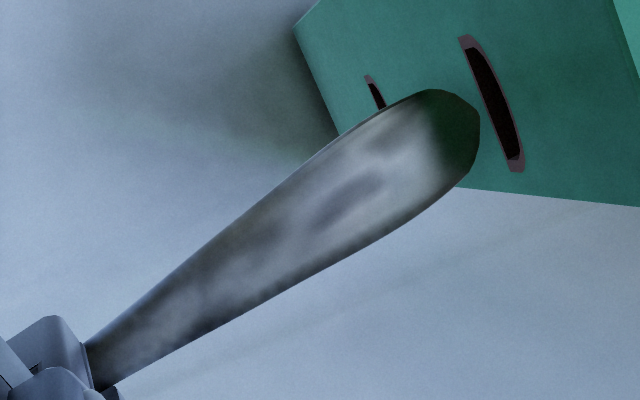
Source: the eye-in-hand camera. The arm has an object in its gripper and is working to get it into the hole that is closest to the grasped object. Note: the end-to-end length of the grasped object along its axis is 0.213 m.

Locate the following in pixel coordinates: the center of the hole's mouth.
[496, 104]

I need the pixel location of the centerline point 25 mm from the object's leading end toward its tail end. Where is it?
[380, 176]

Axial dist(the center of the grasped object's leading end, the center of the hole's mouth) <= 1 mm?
no

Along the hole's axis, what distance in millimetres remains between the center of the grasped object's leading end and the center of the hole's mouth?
5 mm

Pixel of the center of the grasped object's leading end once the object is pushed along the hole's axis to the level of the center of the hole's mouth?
[496, 102]

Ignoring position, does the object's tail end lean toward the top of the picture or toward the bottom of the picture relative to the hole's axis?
down

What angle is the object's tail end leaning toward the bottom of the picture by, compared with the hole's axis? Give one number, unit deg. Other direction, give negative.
6

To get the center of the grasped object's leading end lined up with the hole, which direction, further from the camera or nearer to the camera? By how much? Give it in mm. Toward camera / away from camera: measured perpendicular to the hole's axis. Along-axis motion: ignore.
0 mm

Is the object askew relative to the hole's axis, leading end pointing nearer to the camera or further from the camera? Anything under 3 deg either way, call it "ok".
further
